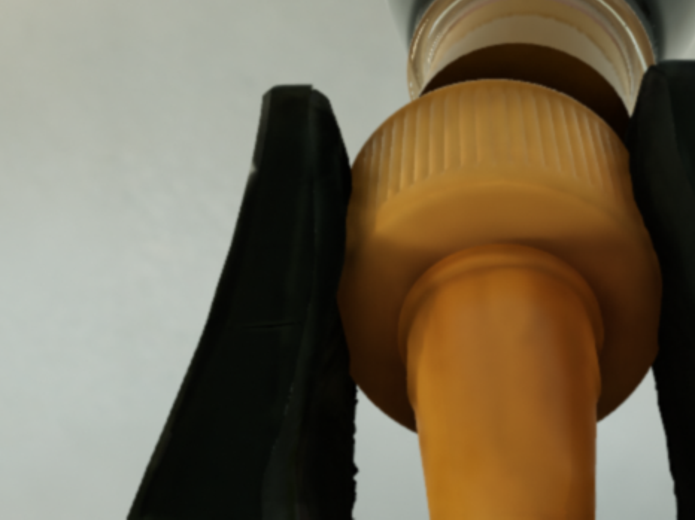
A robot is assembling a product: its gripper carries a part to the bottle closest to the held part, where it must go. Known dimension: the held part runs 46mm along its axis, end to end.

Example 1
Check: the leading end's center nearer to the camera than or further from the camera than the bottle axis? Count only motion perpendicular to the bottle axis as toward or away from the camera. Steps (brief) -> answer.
Leading end at x=492, y=212, bottle at x=520, y=148
Gap along the axis ≈ 10.0 mm
Pushed straight on, it lands at x=499, y=166
Its miss has a component of 21.2 px further from the camera
Scale that way ≈ 7.93 px/mm
Offset = 21.2 / 7.93 = 2.7 mm
So: further
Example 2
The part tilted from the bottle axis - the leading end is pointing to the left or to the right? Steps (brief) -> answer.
Leading end at x=492, y=212
30 mm back along its center line: x=505, y=405
If it were straight, that would be at x=459, y=405
The difference has a component of 45.6 px to the right
At about 12.58 px/mm, that's 45.6 / 12.58 = 3.6 mm
Its rear end leans asin(3.6 / 30) = 7° that way, so its leading end points to the left
So: left
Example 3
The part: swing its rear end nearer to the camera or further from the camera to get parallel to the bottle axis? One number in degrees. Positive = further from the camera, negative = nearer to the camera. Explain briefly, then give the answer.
If it were straight, the part would be seen about 31° from end-on
It's seen about 31° from end-on
Its rear end leans 31 - 31 = 0°
So: 0
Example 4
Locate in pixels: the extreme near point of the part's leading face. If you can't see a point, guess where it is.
x=512, y=77
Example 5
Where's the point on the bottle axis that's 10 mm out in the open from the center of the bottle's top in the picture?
x=513, y=193
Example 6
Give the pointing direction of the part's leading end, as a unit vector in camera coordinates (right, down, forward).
[0.00, -0.42, 0.91]
